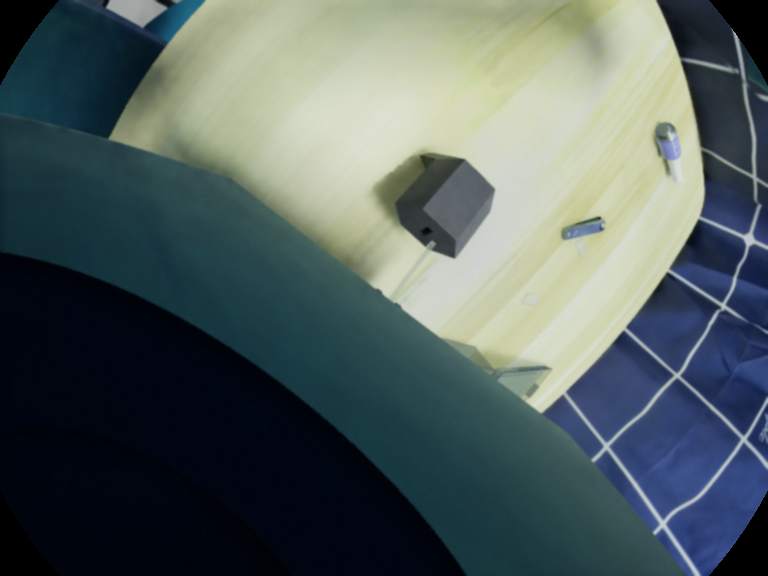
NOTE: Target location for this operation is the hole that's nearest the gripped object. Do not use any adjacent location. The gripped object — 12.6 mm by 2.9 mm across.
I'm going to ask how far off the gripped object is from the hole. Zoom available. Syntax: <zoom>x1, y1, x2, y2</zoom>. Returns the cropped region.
<zoom>360, 220, 470, 330</zoom>
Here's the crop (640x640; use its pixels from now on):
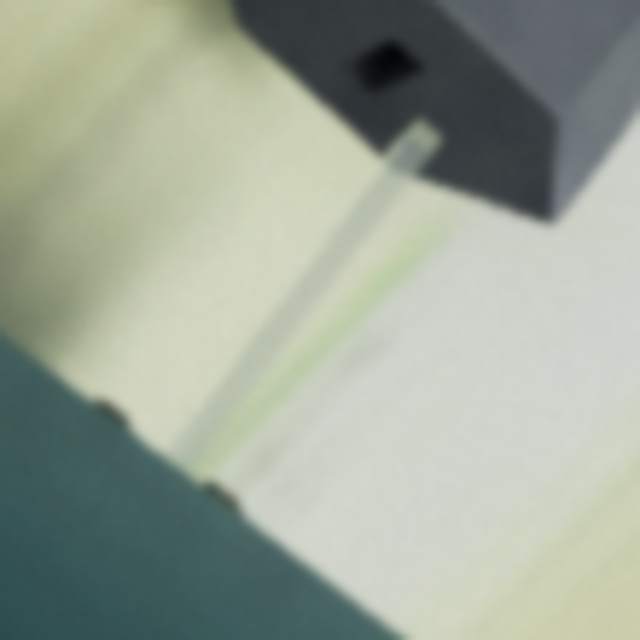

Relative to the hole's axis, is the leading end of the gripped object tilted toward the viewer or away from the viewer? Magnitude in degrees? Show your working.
If it were straight, the gripped object would be seen about 70° from end-on
It's seen about 78° from end-on
Its rear end leans 78 - 70 = 8° away from the viewer, so its leading end points toward the viewer
Answer: 8 deg toward

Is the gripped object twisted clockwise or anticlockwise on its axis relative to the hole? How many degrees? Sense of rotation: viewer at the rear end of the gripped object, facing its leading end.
11 deg anticlockwise
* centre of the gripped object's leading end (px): [423, 136]
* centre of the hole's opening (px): [382, 67]
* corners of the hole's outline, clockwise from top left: [341, 66], [392, 38], [425, 69], [372, 94]
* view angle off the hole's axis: 69 deg
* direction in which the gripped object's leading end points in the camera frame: [0.61, -0.79, 0.00]
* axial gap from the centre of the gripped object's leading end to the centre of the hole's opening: 2.7 mm
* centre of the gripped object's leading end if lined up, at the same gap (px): [365, 88]
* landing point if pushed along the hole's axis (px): [440, 114]
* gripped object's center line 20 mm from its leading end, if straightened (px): [290, 302]
